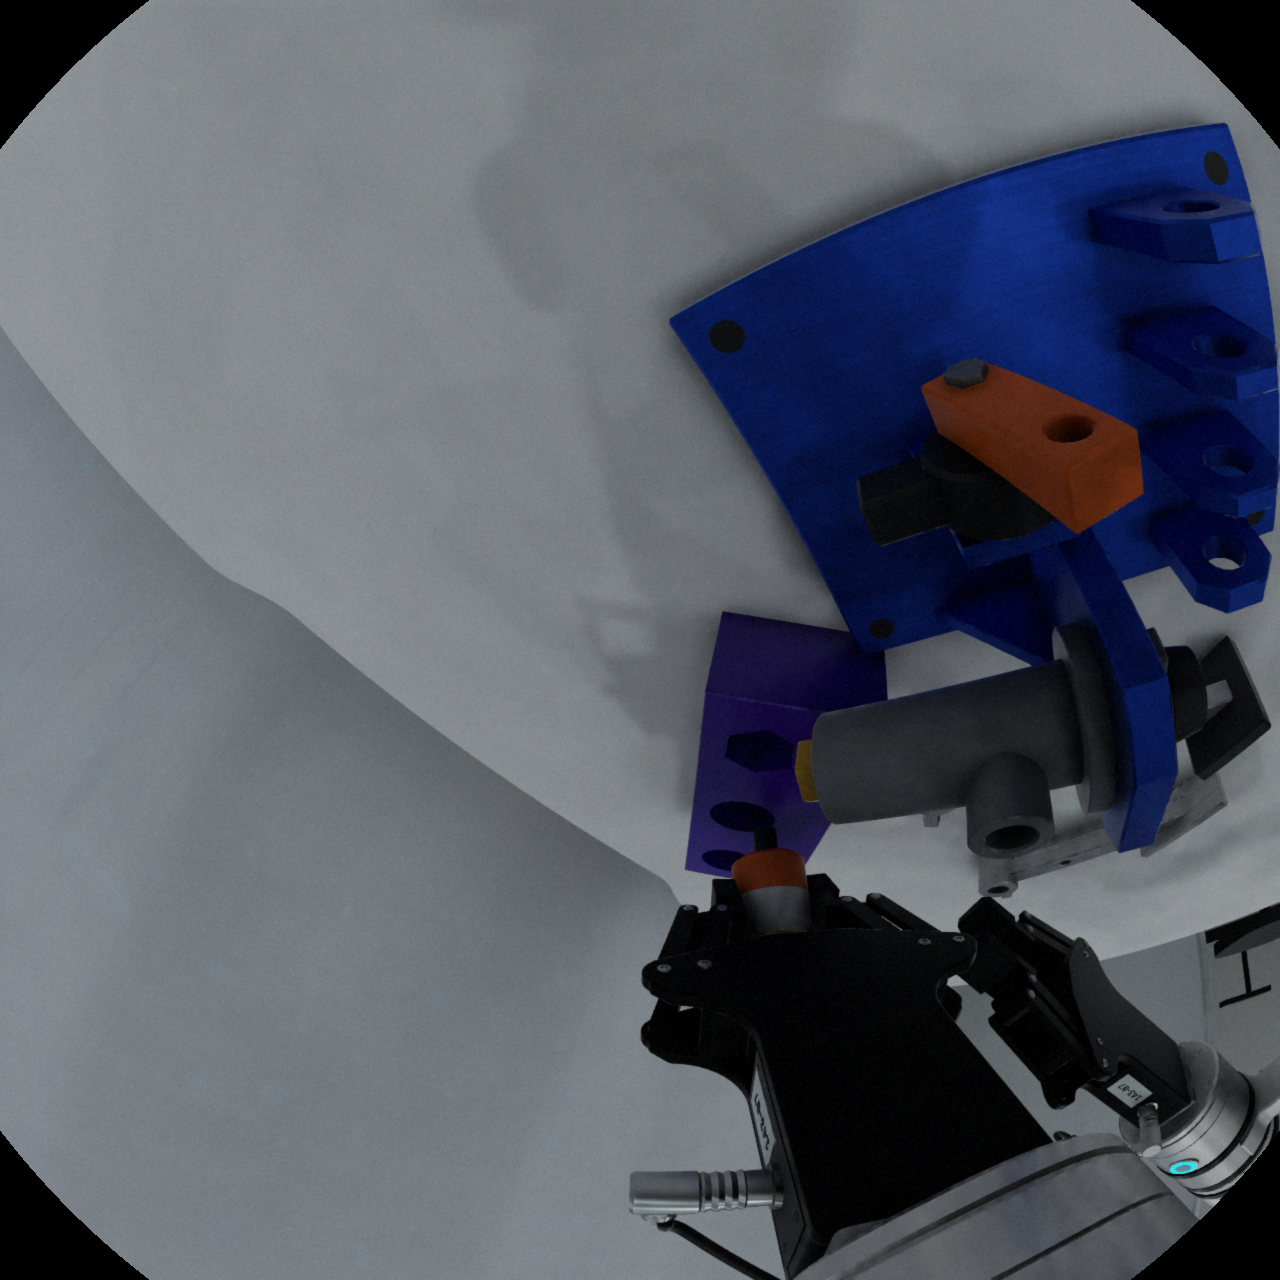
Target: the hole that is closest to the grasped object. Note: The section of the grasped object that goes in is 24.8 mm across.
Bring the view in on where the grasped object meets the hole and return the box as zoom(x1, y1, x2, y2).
zoom(700, 790, 890, 980)
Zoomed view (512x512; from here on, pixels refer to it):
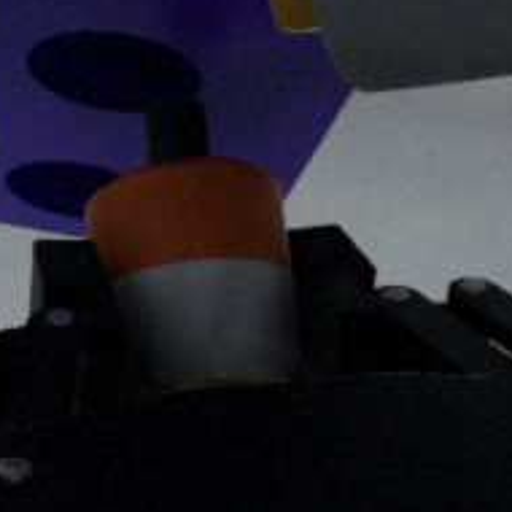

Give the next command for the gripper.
Swing the grasped object's tail end 13 degrees left, pivoting on its leading end. Move the grasped object 9.3 mm left and 3.4 mm away from the camera. Then slide it straight in.

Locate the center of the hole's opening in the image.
(113, 73)

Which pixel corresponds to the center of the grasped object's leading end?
(173, 108)

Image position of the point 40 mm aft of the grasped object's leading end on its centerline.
(199, 377)

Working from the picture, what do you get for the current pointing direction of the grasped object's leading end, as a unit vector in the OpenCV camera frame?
[0.02, -0.70, 0.71]

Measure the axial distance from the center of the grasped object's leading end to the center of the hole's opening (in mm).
5.9 mm

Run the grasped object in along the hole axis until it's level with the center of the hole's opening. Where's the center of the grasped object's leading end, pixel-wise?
(178, 71)

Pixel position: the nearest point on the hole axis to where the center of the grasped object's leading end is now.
(107, 109)
